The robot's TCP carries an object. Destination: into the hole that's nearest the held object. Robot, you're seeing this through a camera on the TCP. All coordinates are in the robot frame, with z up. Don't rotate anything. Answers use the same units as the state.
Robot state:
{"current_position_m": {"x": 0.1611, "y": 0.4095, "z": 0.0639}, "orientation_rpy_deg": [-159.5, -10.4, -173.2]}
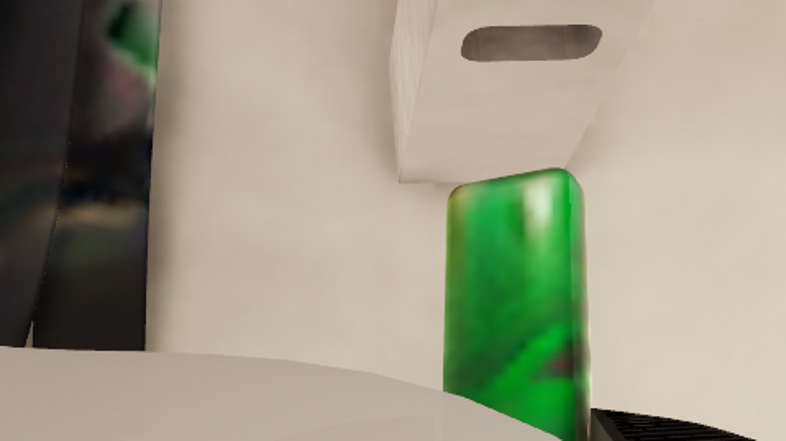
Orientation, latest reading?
[-159.5, -10.4, -173.2]
